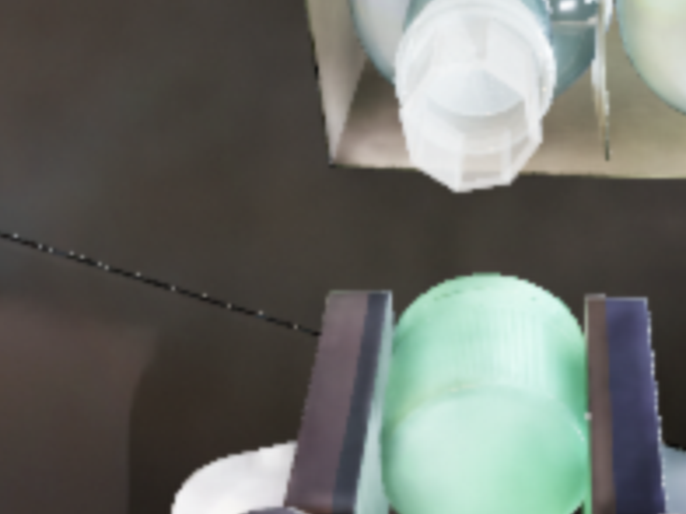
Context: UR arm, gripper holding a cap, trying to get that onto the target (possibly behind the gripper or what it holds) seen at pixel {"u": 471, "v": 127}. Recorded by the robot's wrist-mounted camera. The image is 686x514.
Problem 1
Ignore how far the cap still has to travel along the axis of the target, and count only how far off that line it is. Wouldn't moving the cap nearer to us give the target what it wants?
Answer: Yes

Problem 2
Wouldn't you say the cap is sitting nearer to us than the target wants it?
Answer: No

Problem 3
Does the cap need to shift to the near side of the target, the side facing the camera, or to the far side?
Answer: near

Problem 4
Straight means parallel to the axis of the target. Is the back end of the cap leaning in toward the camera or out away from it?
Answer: away

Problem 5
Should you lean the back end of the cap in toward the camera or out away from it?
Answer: toward

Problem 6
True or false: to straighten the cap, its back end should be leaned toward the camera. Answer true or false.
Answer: true

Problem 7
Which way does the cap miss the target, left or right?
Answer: right

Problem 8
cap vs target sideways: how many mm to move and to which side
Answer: 4 mm, left

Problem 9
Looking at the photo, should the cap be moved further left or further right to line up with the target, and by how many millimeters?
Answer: Further left, 4 mm
